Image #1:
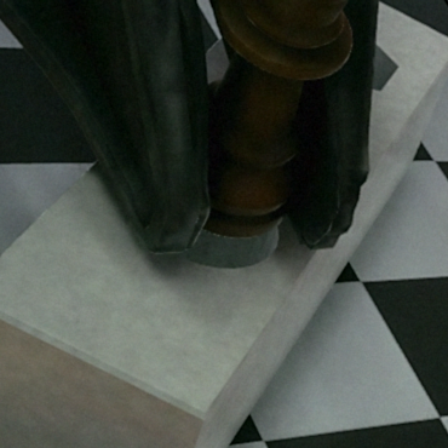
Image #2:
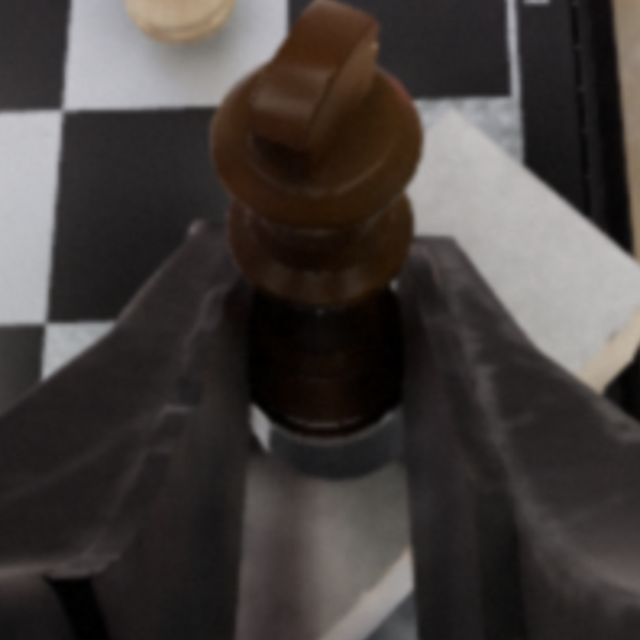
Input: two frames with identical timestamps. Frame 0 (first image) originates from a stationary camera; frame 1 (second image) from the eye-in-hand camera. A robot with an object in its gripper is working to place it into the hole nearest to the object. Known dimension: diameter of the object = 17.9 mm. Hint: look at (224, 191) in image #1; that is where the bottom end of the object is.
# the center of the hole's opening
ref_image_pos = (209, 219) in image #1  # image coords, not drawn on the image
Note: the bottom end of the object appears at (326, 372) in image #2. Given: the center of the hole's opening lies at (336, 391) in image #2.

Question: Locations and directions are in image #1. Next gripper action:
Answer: Tilt the object's tail end 9° away from the camera, pivoting on its lower end. Shift the object 0.0009 m left. Then push it straight in.
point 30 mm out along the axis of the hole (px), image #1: (265, 34)
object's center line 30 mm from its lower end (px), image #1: (285, 24)
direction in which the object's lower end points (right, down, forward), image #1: [-0.39, 0.51, 0.77]
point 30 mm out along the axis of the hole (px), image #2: (314, 300)
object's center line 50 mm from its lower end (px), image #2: (314, 90)
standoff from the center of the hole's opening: 0.0055 m
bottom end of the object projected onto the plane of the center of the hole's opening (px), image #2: (330, 386)
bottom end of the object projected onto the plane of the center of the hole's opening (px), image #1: (215, 221)
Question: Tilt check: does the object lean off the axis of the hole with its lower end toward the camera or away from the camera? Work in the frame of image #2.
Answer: toward
